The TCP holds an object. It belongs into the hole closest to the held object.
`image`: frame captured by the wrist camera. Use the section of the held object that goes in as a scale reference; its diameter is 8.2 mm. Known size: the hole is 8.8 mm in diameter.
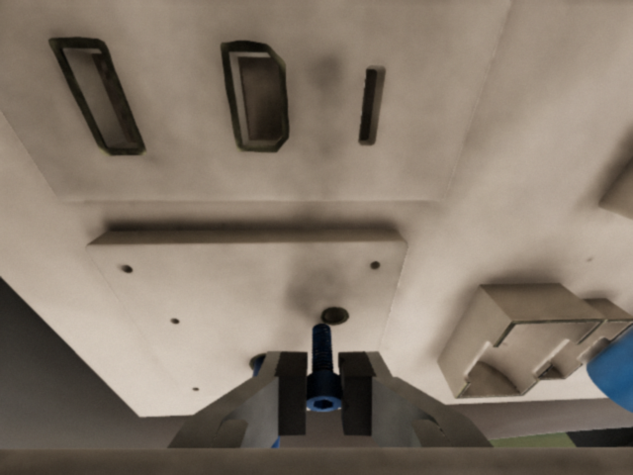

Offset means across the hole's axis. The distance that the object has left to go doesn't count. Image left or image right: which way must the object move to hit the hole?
Image right

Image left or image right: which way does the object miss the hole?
Image left

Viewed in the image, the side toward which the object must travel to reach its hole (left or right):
Right

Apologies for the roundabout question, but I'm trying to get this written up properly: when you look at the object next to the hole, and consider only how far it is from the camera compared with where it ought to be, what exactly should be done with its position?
Move it closer to the camera

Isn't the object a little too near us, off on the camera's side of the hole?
No

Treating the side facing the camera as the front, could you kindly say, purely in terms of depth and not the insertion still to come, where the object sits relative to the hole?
Behind it

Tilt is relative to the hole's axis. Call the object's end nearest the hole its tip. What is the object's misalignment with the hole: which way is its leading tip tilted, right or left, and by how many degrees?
Right, 2 degrees

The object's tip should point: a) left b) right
a

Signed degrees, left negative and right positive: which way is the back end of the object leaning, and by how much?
-2°
